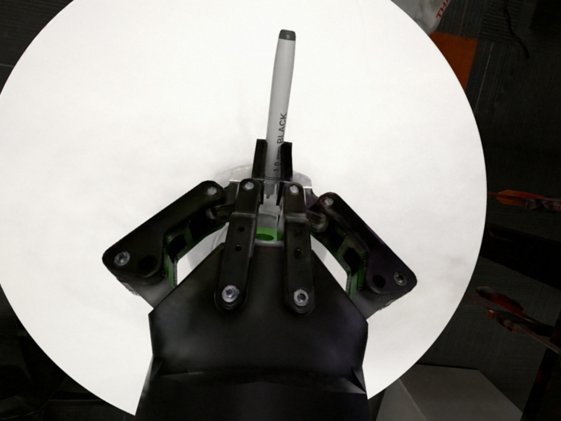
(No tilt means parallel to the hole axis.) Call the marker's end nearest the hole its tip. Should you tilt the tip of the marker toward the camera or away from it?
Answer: toward
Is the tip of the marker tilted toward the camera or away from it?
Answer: away
